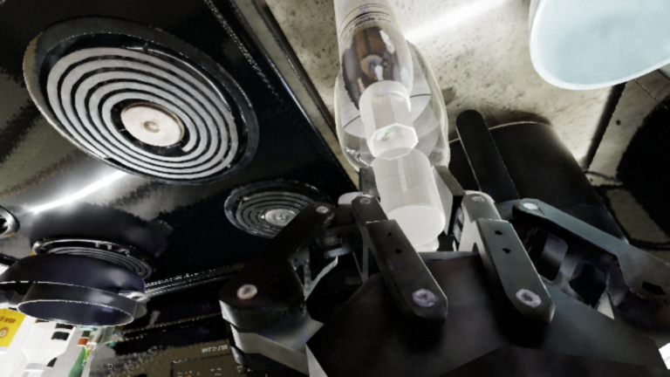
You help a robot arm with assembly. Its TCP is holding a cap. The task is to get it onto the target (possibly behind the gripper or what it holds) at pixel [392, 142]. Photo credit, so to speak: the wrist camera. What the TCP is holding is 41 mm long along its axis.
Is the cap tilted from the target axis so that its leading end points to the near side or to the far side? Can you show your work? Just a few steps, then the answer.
Leading end at (398, 172)
30 mm back along its center line: (407, 210)
If it were straight, that would be at (408, 216)
The difference has a component of 4.8 px to the near side
At about 0.99 px/mm, that's 4.8 / 0.99 = 4.8 mm
Its rear end leans asin(4.8 / 30) = 9° that way, so its leading end points to the far side
Answer: Far side

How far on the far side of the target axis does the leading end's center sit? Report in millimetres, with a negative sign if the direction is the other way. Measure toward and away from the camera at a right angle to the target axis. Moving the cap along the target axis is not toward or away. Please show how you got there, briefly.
Leading end at (398, 172), target at (392, 142)
Gap along the axis ≈ 14.8 mm
Pushed straight on, it lands at (394, 153)
Its miss has a component of 10.9 px to the far side
Scale that way ≈ 1.14 px/mm
Offset = 10.9 / 1.14 = 9.6 mm
Answer: 9.6
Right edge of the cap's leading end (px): (430, 164)
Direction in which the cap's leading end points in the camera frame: [0.01, -0.70, 0.72]
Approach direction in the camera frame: [-0.05, -0.80, 0.60]
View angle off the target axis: 46 degrees
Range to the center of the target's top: 18.1 cm
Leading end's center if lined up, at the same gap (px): (397, 161)
